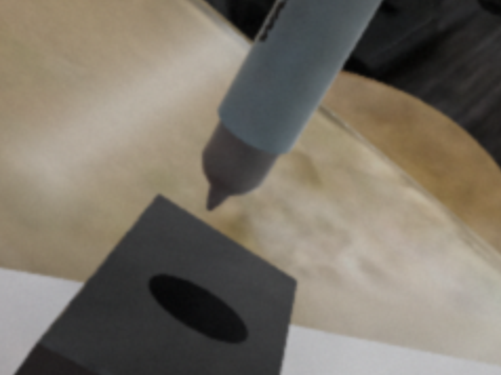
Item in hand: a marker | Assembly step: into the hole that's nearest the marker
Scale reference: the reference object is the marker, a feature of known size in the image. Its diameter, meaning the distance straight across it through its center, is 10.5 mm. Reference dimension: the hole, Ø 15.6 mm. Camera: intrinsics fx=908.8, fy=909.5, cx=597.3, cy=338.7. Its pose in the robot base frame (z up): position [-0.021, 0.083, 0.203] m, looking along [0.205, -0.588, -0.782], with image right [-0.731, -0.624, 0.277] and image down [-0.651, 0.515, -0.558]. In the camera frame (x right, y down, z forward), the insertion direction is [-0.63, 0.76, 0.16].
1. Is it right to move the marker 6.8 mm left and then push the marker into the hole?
No. That move goes the wrong way. Tilt the marker's tail end 4° right and 15° to the far side, pivoting on its leading end. Move the marker 6.8 mm right. Then slide it straight in.
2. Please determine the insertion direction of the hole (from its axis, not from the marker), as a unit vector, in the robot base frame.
[0.00, 0.69, -0.72]
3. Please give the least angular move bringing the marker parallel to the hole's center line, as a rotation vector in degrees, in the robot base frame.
[15, 4, 3]
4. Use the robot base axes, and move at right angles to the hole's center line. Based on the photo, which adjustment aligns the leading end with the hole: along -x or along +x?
-x
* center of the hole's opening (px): (199, 308)
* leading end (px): (209, 209)
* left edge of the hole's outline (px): (150, 278)
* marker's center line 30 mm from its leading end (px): (309, 35)
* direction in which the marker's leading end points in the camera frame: [-0.61, 0.68, 0.42]
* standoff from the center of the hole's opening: 13.6 mm
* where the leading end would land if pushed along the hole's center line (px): (156, 283)
